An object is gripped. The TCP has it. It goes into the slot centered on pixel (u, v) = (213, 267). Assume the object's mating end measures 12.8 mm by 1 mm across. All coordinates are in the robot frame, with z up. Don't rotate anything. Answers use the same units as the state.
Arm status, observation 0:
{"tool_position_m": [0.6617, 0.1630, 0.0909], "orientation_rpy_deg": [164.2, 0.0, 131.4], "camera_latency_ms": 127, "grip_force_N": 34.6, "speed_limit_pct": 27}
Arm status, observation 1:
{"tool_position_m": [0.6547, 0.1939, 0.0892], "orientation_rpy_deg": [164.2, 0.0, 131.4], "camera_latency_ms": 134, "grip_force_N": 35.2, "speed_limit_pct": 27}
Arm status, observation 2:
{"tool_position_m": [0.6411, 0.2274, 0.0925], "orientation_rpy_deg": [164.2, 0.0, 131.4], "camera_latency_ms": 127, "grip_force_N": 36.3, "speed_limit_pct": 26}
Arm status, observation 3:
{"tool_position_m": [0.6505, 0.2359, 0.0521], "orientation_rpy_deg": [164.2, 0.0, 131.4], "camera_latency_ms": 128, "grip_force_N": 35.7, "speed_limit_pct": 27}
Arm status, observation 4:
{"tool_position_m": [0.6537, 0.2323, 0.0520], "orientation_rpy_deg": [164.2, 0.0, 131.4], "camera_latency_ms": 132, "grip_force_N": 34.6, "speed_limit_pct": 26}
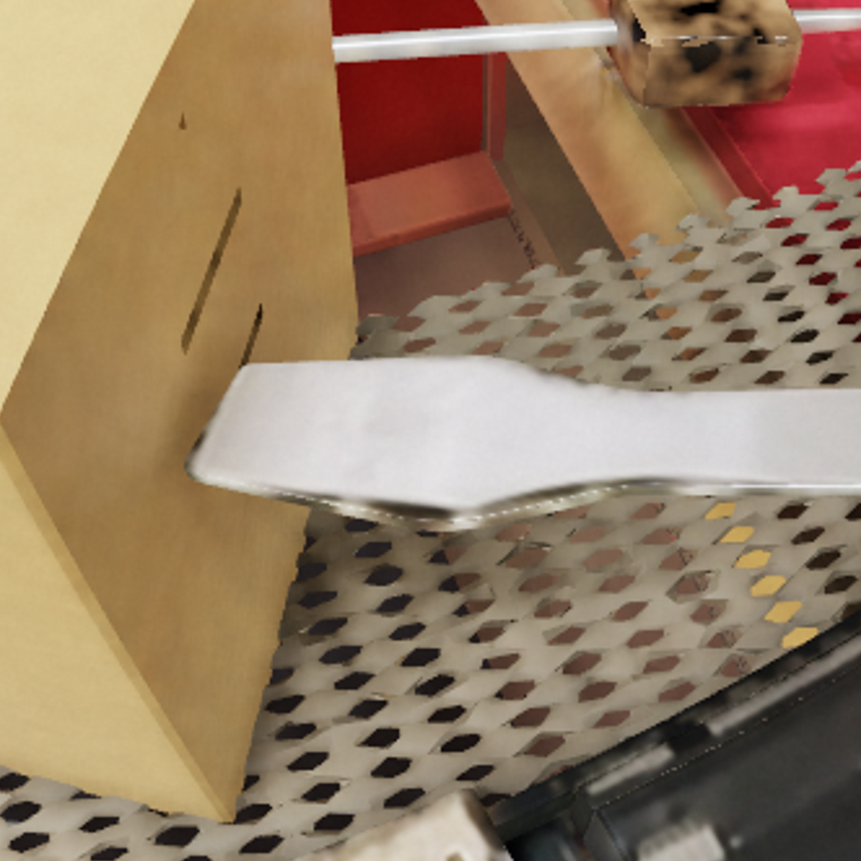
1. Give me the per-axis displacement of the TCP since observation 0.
[-0.0080, 0.0693, -0.0389]
